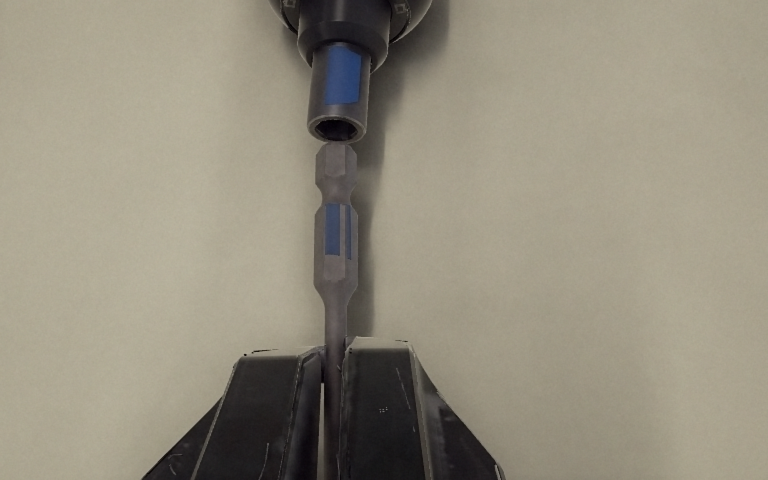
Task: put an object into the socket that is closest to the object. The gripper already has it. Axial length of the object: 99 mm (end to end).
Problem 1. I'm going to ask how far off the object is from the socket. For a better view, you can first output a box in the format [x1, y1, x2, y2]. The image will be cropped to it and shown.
[240, 70, 500, 330]
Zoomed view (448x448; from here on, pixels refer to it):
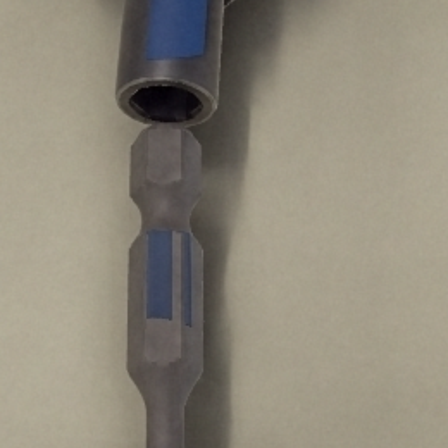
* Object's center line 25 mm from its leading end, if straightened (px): (147, 374)
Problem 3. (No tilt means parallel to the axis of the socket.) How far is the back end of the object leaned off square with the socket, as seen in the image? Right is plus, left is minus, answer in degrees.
4°
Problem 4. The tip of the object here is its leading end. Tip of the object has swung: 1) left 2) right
1
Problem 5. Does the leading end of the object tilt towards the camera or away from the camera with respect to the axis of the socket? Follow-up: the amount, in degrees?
Away, 5 degrees
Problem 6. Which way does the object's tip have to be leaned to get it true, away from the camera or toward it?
Toward
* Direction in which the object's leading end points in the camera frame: [-0.03, -0.91, 0.42]
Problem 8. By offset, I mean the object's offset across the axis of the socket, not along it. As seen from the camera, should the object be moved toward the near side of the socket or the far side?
near
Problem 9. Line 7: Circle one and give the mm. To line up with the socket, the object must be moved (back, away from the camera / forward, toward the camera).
Forward, toward the camera, 1.8 mm
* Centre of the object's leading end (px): (165, 137)
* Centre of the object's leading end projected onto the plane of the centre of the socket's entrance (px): (167, 113)
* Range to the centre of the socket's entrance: 12.5 cm
